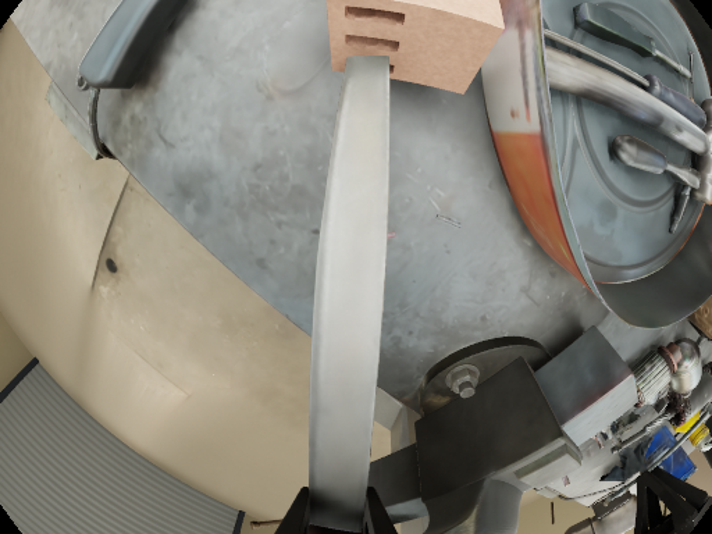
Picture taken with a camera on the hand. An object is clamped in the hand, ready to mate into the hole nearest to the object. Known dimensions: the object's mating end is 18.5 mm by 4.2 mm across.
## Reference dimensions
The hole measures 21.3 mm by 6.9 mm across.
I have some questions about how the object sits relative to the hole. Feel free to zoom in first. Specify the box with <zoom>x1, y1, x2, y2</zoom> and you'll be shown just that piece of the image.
<zoom>270, 30, 480, 240</zoom>
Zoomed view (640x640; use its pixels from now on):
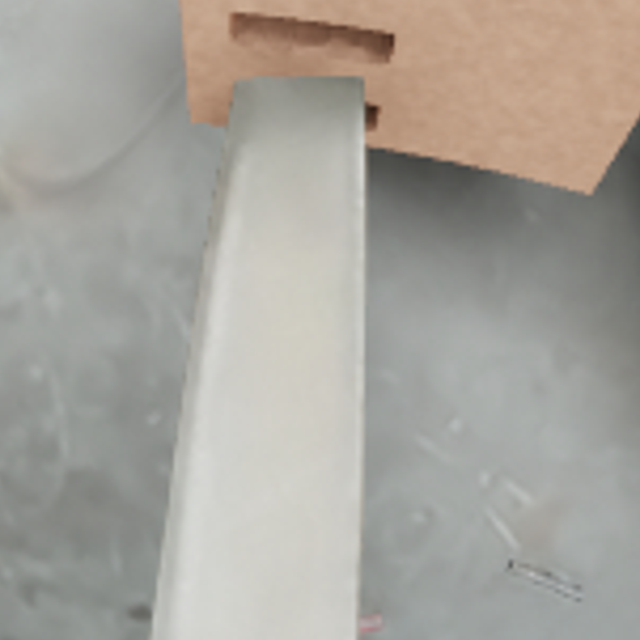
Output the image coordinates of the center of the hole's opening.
[311, 38]
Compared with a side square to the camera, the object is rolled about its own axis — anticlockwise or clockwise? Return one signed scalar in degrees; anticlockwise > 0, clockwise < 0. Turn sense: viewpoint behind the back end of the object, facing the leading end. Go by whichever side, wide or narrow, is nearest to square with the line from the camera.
+10
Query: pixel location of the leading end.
[300, 85]
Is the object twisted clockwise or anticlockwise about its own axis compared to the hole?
Anticlockwise
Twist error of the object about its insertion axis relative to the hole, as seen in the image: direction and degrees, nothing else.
counterclockwise 9°
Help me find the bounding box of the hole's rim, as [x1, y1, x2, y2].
[229, 11, 396, 67]
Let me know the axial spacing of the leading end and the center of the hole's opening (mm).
6.8 mm
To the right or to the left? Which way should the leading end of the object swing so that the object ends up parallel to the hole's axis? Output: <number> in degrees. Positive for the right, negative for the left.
+4
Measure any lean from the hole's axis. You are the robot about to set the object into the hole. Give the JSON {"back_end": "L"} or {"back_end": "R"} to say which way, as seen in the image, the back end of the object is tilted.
{"back_end": "R"}
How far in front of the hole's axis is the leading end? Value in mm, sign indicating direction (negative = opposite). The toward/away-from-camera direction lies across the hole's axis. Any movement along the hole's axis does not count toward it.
-2.8
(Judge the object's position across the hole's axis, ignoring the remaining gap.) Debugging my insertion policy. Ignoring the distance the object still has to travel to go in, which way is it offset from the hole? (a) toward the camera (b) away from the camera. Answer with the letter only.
b
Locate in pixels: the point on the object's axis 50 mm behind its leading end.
[271, 430]
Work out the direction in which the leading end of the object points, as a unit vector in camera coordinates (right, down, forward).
[0.08, -1.00, 0.01]
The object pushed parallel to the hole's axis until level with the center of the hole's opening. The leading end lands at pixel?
[307, 51]
